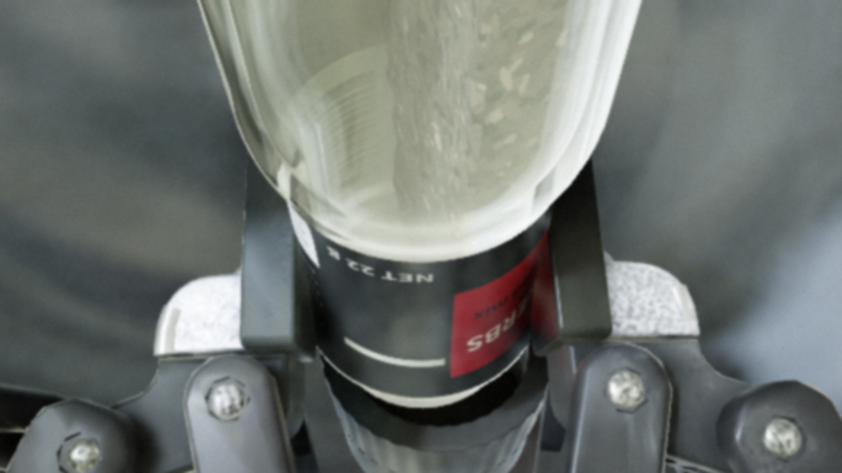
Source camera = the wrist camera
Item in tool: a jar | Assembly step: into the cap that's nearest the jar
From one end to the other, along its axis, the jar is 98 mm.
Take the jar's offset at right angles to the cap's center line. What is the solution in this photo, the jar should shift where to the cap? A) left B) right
B
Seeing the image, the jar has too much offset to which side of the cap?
The left
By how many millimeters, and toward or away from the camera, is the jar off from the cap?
2 mm away from the camera.
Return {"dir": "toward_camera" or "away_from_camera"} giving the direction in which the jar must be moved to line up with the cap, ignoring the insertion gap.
{"dir": "toward_camera"}
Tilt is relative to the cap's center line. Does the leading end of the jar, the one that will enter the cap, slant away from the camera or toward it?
away
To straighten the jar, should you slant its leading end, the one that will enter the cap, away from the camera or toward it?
toward
